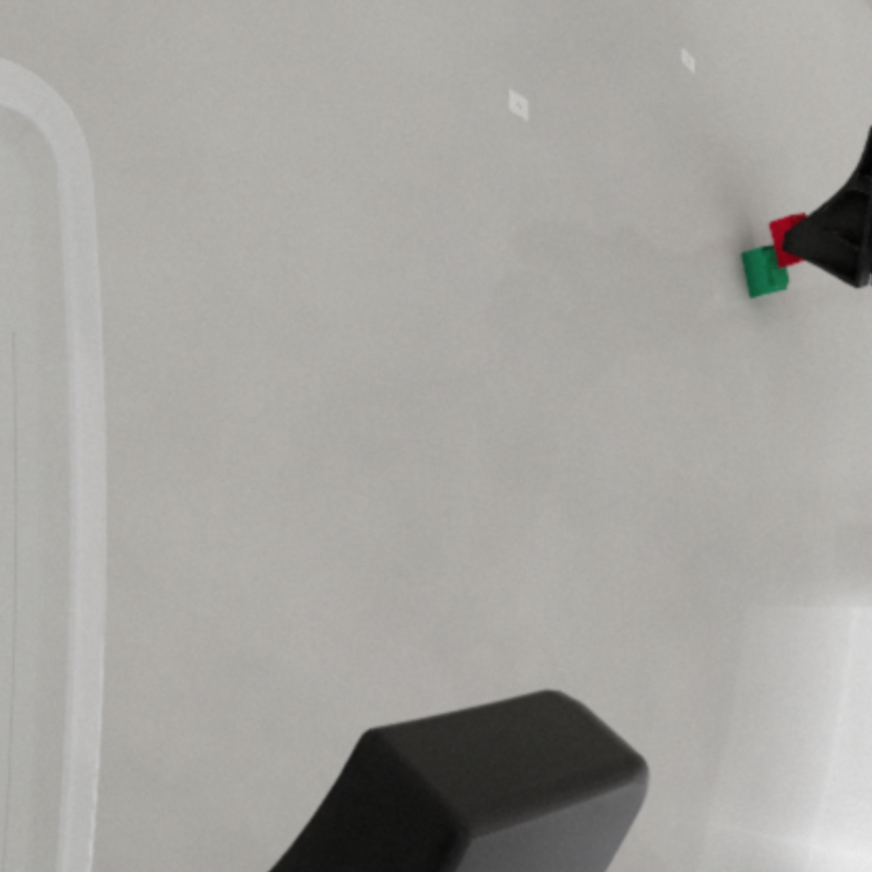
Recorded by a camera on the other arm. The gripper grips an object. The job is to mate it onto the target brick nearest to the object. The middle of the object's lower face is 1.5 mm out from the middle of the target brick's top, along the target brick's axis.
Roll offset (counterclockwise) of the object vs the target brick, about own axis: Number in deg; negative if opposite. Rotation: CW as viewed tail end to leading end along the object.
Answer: 1

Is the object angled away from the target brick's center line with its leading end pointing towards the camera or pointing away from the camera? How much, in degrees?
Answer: 0°

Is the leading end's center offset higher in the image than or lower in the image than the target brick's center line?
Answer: higher

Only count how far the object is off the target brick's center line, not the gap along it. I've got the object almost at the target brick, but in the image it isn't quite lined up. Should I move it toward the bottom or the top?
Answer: bottom

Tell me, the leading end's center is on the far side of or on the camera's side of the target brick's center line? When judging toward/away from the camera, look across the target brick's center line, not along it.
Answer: far side

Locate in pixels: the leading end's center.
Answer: (782, 243)

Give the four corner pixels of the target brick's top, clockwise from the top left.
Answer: (768, 248), (782, 246), (790, 284), (776, 287)

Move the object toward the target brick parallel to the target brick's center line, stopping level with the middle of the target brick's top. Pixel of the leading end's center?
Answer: (781, 244)

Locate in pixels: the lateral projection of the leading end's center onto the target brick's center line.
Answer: (781, 266)
